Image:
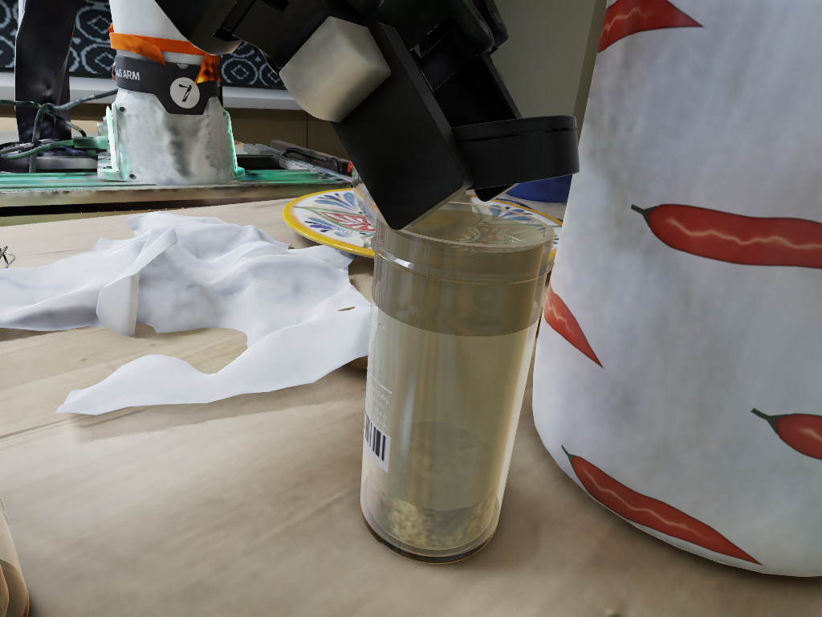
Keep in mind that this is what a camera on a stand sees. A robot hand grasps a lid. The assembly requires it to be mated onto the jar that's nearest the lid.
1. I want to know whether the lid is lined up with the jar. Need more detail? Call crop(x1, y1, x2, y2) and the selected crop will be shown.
crop(330, 0, 650, 320)
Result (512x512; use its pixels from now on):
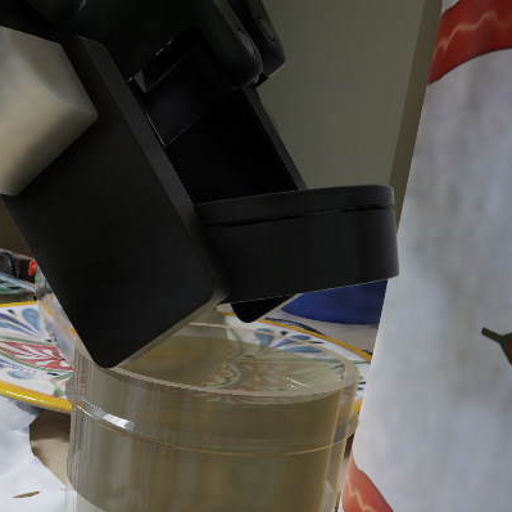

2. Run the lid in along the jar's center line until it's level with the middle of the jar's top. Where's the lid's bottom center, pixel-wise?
(227, 348)

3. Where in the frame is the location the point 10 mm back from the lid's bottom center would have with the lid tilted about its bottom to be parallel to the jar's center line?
(243, 231)

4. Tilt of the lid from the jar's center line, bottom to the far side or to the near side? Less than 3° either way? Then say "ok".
Near side

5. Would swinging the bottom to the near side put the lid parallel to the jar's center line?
No

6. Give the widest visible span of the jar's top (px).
286 px

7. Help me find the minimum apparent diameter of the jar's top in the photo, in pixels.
67 px

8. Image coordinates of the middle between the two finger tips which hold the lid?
(248, 325)

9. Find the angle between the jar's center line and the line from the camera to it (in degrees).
77°

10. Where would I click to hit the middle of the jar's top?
(216, 353)

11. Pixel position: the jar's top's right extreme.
(360, 369)

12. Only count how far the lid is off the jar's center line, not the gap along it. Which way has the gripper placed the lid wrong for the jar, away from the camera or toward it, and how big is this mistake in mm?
Away from the camera, 3.9 mm.

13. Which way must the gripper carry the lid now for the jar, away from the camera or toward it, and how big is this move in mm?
Toward the camera, 3.9 mm.

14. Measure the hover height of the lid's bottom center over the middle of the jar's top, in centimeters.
0.86 cm

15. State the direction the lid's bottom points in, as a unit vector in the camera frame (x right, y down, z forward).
[0.13, 0.96, 0.25]

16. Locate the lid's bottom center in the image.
(234, 296)

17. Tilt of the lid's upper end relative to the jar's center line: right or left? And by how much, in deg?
Left, 13°

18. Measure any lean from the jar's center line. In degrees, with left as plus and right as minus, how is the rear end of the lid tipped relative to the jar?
+13°

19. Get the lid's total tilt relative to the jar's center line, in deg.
15°

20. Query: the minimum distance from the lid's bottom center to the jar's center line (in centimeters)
0.43 cm
